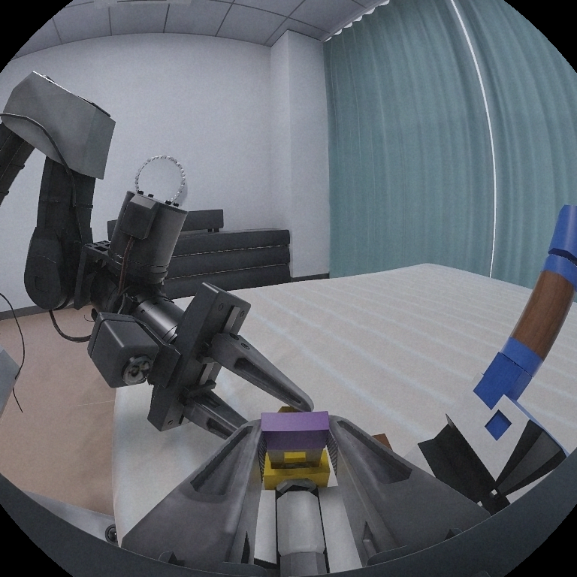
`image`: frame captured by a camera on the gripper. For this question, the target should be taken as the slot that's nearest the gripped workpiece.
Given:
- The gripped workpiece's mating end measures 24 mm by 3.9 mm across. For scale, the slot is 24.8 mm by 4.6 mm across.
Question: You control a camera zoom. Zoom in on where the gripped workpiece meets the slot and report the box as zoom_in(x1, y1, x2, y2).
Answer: zoom_in(240, 360, 360, 480)
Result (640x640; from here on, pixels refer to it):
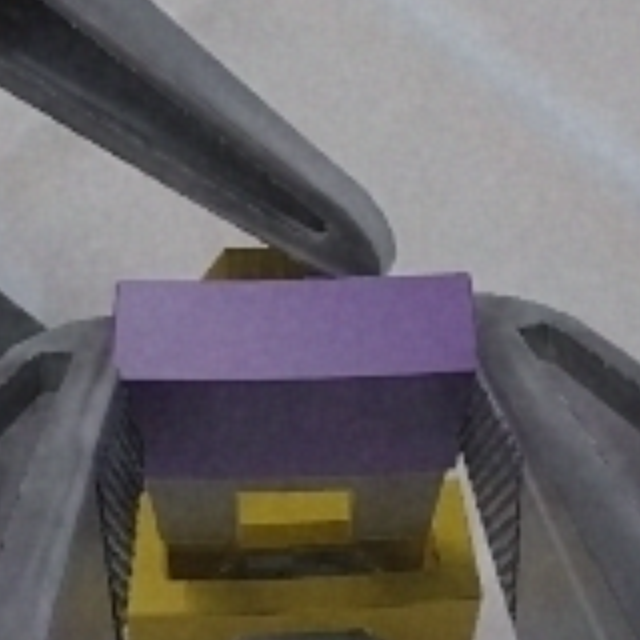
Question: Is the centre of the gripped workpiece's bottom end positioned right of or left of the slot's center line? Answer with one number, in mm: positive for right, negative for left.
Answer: -0.4
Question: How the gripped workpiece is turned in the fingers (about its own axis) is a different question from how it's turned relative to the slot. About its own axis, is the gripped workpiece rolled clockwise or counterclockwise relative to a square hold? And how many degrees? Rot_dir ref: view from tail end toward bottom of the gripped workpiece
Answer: clockwise, 1.8°
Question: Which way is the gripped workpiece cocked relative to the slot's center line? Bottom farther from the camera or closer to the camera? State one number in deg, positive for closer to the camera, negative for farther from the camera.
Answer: -15.3
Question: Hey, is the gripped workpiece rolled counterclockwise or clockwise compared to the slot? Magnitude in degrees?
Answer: clockwise, 2.1°
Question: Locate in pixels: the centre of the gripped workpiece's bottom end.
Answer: (294, 533)
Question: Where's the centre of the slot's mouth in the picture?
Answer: (299, 549)
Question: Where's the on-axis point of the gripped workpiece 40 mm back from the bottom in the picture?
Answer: (294, 344)
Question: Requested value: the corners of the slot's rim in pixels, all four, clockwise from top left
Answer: (164, 527), (429, 514), (438, 567), (164, 580)
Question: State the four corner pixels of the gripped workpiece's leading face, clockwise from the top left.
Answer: (171, 521), (417, 515), (419, 540), (170, 547)
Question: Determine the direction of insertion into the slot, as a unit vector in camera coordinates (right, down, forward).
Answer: [0.01, 0.96, 0.27]
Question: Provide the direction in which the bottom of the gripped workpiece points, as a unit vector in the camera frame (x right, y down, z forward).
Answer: [0.02, 0.86, 0.52]
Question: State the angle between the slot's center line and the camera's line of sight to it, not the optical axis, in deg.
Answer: 33.8°
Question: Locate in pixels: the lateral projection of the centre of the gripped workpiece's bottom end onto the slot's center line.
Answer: (299, 535)
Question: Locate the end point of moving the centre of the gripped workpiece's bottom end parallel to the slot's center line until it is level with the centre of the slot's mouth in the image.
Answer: (294, 547)
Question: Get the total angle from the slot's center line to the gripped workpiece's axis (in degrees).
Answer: 15.3°
